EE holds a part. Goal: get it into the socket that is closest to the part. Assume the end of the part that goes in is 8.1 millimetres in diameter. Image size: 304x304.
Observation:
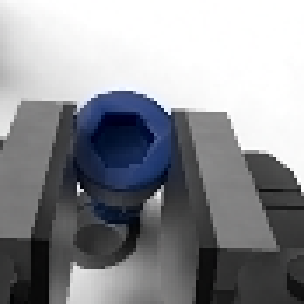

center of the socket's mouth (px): (98,228)
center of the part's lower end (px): (117,199)
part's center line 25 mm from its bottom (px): (122,148)
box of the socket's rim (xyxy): [69, 201, 127, 256]
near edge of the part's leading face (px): (115,226)
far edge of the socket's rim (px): (100,201)
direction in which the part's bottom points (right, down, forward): [-0.07, 0.25, 0.97]
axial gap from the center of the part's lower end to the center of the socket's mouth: 2 mm
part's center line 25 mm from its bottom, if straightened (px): (125,124)
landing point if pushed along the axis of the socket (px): (117,204)
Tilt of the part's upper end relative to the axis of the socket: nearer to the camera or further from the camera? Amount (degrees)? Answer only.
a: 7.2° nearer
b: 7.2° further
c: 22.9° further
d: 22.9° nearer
a
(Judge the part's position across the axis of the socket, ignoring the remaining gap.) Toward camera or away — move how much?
4 mm toward the camera.
